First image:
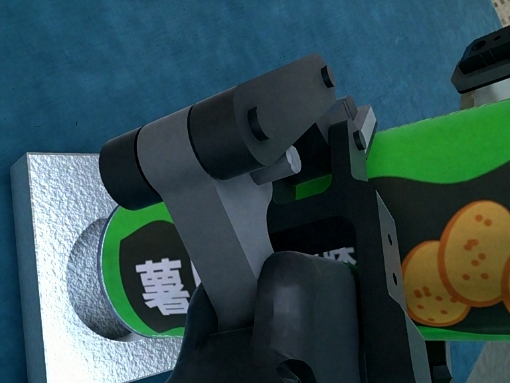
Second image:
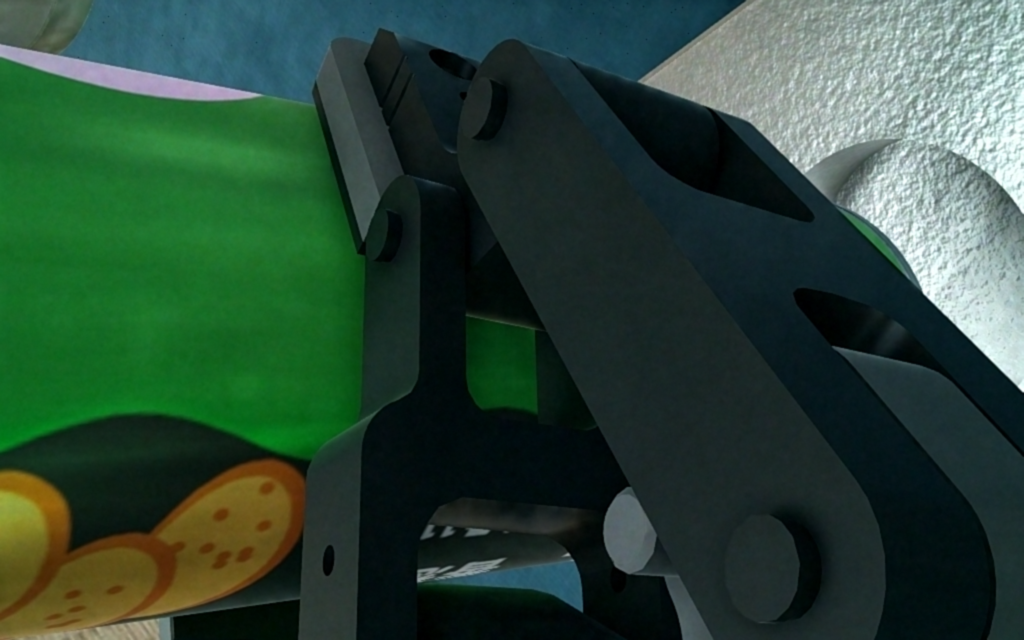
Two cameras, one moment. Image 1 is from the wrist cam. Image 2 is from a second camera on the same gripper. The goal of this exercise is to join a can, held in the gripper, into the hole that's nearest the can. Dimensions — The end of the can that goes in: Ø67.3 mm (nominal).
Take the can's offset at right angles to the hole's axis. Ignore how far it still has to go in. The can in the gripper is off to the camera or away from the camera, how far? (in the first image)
To the camera, 6 mm.

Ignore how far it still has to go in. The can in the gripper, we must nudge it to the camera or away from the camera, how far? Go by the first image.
Away from the camera, 6 mm.

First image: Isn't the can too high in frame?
Yes

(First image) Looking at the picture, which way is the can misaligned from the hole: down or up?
Up

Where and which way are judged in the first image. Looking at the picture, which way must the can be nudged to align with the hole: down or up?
Down

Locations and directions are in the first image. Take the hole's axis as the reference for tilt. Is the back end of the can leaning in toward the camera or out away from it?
away
